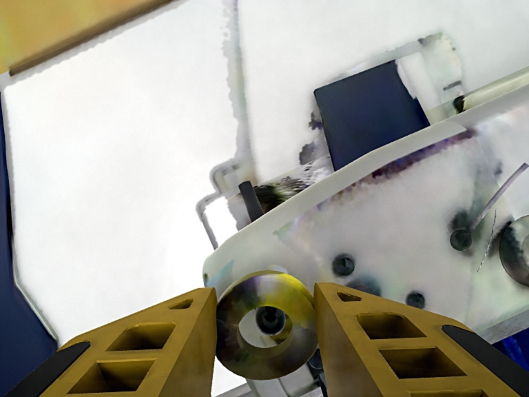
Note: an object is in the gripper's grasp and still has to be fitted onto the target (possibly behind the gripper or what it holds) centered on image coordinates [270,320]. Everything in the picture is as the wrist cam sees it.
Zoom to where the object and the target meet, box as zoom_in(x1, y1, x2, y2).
zoom_in(180, 217, 360, 397)
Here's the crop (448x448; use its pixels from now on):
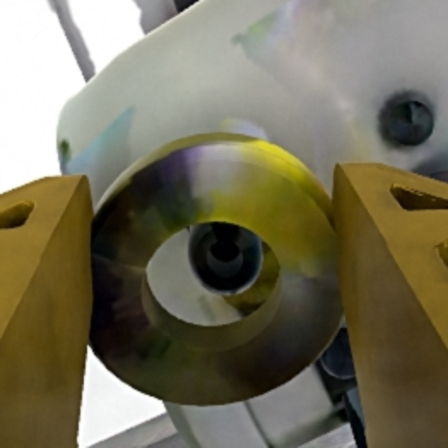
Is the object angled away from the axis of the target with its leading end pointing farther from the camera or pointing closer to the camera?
Closer
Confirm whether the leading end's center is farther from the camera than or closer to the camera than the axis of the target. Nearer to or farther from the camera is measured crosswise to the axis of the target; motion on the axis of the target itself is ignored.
Closer
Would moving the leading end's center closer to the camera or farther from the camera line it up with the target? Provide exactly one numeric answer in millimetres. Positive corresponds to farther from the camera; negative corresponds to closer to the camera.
+3.5
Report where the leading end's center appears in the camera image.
(209, 262)
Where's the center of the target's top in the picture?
(225, 258)
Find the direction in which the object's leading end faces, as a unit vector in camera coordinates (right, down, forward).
[-0.01, -0.16, 0.99]
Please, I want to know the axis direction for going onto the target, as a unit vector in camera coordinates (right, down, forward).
[0.00, 0.04, 1.00]
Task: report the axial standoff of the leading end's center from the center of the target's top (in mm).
10.5
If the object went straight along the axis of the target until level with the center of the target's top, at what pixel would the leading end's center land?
(210, 234)
